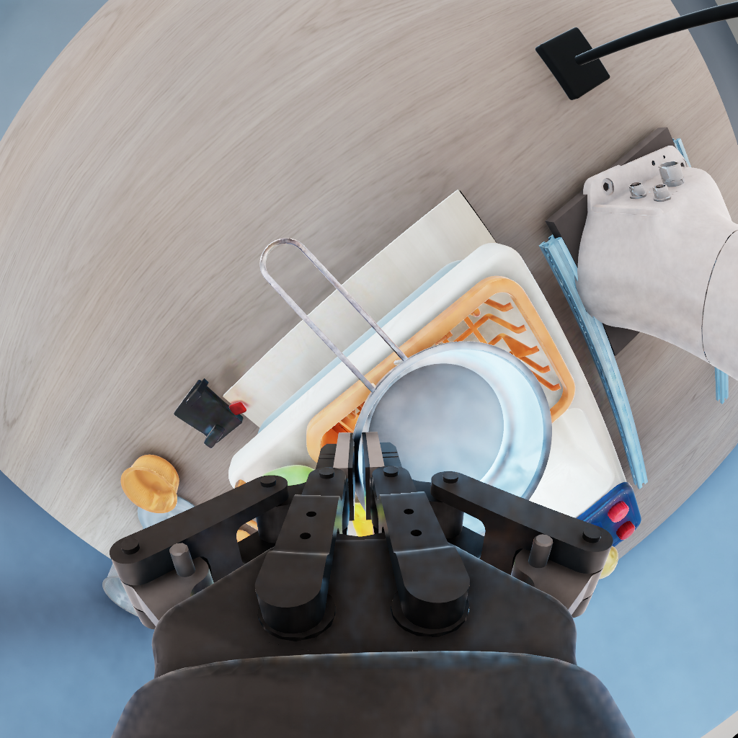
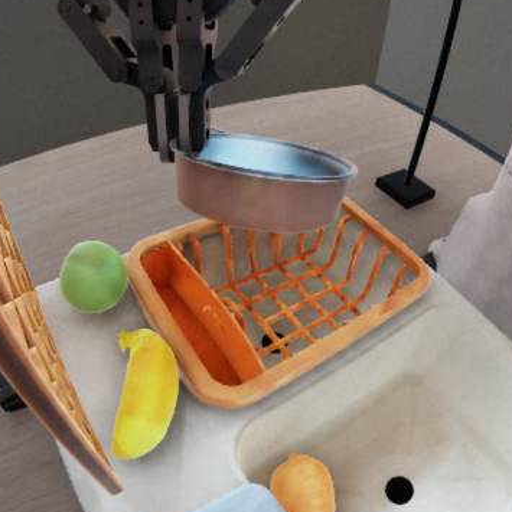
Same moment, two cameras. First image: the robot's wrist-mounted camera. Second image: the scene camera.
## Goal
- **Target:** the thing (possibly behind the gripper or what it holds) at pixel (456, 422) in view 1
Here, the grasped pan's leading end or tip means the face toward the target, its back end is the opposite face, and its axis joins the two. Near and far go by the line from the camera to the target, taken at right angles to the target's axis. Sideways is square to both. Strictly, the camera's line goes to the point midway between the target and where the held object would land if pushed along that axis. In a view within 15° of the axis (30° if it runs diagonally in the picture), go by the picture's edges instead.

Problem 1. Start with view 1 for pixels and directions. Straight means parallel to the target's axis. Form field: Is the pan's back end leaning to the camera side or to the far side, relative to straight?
The back end leans 15° to the camera side.
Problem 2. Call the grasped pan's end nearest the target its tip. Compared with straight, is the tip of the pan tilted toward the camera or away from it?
The tip is tilted 15° away from the camera.
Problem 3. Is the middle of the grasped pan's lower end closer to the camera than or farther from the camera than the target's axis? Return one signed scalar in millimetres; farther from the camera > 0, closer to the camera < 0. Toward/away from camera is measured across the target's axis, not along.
-21.4
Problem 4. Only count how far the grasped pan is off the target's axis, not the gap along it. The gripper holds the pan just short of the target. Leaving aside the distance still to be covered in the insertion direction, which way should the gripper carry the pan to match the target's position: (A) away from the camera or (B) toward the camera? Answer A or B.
A
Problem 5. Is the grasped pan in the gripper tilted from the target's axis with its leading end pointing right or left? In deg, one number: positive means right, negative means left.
-11
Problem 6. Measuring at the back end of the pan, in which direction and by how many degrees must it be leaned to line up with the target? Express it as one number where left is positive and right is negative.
+11°
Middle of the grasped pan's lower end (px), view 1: x=439, y=436
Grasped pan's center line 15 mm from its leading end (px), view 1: x=450, y=444
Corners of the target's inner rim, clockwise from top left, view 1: x=311, y=444, x=506, y=282, x=574, y=400, x=413, y=522
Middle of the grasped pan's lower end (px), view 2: x=256, y=203
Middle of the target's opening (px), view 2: x=286, y=263
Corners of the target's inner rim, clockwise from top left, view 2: x=132, y=251, x=323, y=185, x=430, y=274, x=222, y=394
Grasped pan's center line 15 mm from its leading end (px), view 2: x=260, y=177
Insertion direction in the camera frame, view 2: [-0.06, 0.72, 0.69]
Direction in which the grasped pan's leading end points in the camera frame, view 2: [-0.14, 0.90, 0.42]
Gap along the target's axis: 29.2 mm
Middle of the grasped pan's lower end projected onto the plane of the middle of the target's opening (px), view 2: x=253, y=243
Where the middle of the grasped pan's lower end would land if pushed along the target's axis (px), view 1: x=425, y=407
